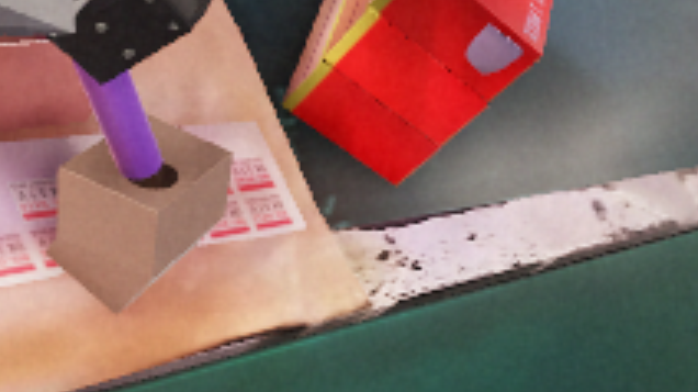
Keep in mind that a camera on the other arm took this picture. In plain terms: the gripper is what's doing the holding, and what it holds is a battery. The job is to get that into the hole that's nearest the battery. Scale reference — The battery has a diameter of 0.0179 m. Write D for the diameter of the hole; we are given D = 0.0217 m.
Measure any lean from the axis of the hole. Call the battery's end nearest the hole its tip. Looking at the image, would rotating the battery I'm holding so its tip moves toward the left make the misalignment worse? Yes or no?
No
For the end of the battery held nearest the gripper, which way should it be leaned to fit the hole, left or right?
right
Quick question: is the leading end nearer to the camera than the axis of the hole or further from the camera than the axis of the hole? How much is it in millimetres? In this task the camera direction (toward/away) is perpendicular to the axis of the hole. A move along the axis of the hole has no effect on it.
Hard to tell from this view: somewhere between 7.0 mm nearer and 3.0 mm further. A closer look or another angle would help.
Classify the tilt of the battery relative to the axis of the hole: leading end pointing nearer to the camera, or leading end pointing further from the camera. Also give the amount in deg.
4.3° further
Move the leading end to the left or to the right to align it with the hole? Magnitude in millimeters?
4.2 mm right
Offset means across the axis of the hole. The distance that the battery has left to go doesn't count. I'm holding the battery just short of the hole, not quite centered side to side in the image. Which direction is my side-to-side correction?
Rightward.
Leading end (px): [141, 166]
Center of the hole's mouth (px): [151, 174]
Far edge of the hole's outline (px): [152, 159]
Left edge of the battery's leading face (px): [119, 170]
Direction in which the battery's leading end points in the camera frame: [0.07, 0.65, 0.76]
